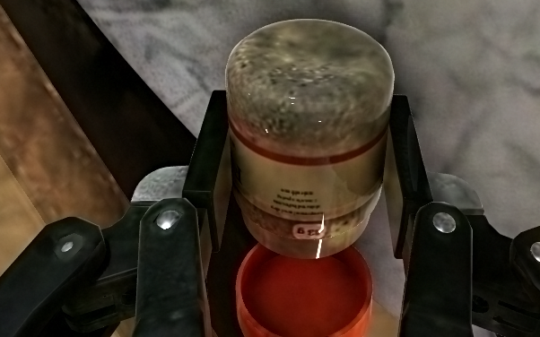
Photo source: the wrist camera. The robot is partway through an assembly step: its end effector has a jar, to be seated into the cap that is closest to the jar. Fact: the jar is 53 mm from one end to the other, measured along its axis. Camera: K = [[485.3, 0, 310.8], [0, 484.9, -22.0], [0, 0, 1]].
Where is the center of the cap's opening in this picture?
(304,278)
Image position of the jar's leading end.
(306,200)
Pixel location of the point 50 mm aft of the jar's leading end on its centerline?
(310,61)
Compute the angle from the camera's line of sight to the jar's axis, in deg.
43 deg
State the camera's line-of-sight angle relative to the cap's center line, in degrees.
43 deg
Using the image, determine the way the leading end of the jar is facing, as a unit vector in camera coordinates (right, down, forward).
[-0.03, 0.92, 0.39]
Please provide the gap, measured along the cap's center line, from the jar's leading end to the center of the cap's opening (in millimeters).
27.5 mm
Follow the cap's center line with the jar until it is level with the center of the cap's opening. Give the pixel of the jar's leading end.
(305,272)
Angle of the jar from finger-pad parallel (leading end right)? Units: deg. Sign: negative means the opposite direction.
-1
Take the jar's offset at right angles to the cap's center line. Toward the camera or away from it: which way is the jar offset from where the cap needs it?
Away
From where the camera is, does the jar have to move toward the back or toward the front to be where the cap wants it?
front
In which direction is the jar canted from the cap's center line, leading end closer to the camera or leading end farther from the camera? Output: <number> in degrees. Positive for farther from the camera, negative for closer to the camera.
7
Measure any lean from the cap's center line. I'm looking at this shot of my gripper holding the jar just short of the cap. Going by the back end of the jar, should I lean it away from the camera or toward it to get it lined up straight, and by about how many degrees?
Away from the camera, 7°
